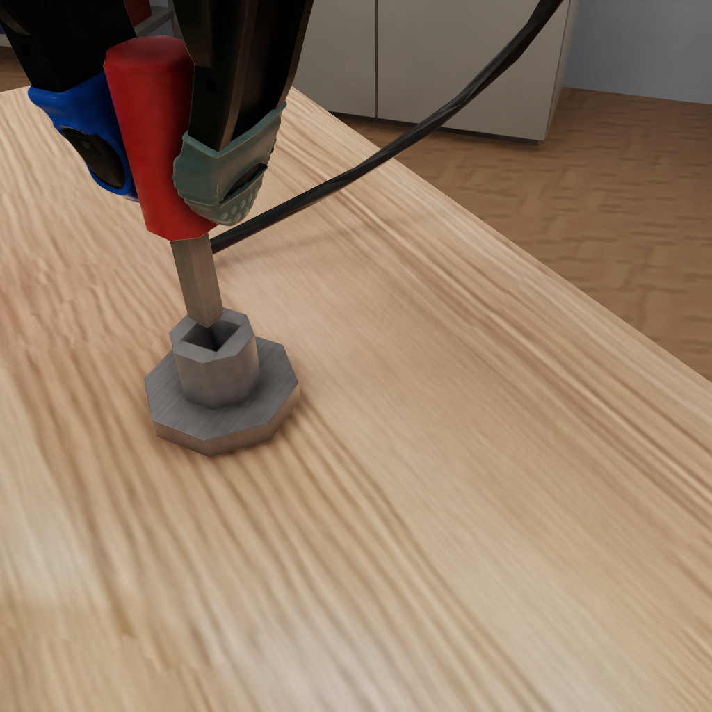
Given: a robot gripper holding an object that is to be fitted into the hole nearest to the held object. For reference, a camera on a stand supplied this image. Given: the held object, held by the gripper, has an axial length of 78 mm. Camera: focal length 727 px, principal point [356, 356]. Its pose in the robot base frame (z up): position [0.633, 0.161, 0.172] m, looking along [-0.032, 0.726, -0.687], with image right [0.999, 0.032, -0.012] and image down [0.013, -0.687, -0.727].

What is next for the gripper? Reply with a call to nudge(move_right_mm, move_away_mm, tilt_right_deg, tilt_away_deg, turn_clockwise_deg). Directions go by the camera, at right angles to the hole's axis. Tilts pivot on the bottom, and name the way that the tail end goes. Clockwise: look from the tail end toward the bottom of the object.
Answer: nudge(0.4, -0.1, 1, 0, -11)
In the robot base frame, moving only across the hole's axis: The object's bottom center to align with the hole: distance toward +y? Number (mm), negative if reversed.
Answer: 0.0
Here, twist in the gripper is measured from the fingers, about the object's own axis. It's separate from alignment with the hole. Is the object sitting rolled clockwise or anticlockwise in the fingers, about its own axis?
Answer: Clockwise
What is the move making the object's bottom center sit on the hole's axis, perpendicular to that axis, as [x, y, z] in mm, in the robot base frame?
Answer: [0.4, 0.0, 0.0]
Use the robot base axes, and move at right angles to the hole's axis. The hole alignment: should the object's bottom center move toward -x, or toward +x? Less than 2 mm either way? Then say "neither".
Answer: neither
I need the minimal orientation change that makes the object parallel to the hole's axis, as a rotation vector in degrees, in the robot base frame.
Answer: [0, 1, 0]
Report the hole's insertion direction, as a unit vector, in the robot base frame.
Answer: [0.00, 0.00, -1.00]
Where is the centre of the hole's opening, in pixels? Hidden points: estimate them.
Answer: [211, 333]
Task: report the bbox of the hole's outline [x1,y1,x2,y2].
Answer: [182, 315, 239, 351]
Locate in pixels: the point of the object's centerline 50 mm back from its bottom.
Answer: [173, 165]
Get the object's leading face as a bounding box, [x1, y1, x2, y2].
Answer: [189, 308, 224, 330]
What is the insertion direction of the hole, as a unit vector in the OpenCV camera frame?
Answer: [0.01, 0.73, 0.69]
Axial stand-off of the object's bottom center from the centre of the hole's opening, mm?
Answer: 5.3 mm
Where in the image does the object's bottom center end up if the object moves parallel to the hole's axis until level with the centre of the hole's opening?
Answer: [210, 333]
